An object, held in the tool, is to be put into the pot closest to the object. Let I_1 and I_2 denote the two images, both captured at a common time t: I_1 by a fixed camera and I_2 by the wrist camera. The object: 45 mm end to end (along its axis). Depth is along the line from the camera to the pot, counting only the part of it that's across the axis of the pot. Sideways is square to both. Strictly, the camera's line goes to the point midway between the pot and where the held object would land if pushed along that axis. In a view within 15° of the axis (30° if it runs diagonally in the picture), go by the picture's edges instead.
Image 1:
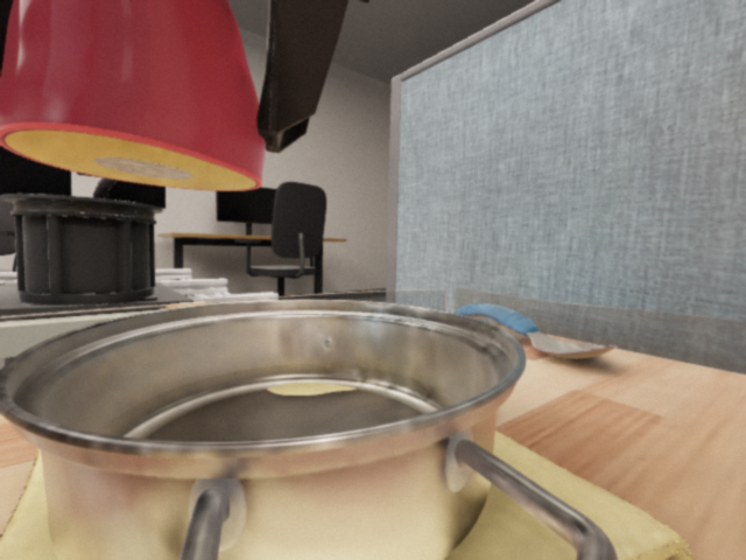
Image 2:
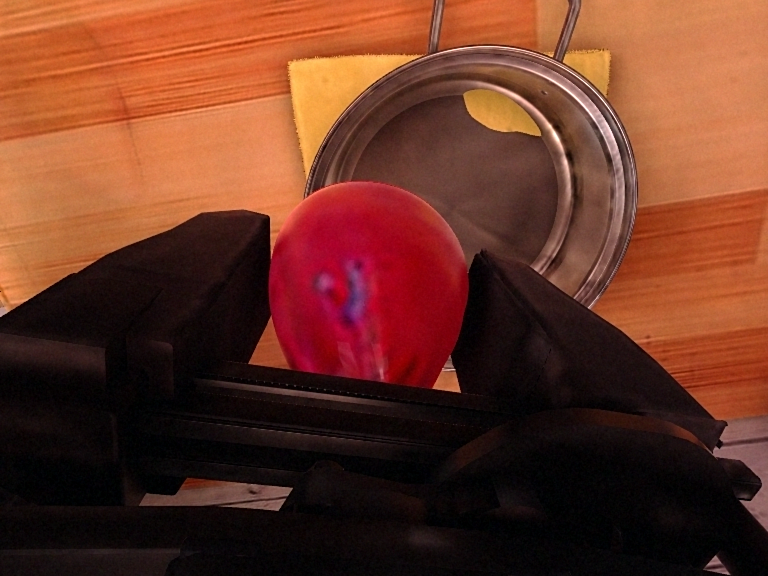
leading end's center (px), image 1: (145, 168)
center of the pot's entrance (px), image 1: (299, 330)
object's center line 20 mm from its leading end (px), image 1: (148, 58)
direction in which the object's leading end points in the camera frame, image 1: [-0.07, 1.00, 0.06]
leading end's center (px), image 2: (365, 273)
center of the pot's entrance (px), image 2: (468, 231)
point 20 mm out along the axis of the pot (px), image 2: (482, 251)
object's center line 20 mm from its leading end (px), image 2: (366, 310)
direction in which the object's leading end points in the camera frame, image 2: [-0.06, -0.38, 0.92]
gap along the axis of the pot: 34 mm
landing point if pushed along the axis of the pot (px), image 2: (369, 233)
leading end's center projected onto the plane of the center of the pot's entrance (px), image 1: (151, 345)
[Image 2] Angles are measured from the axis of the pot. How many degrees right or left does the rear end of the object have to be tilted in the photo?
3° left.
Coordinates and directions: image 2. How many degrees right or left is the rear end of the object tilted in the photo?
3° right.
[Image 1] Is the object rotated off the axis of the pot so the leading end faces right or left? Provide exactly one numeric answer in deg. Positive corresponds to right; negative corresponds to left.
-3
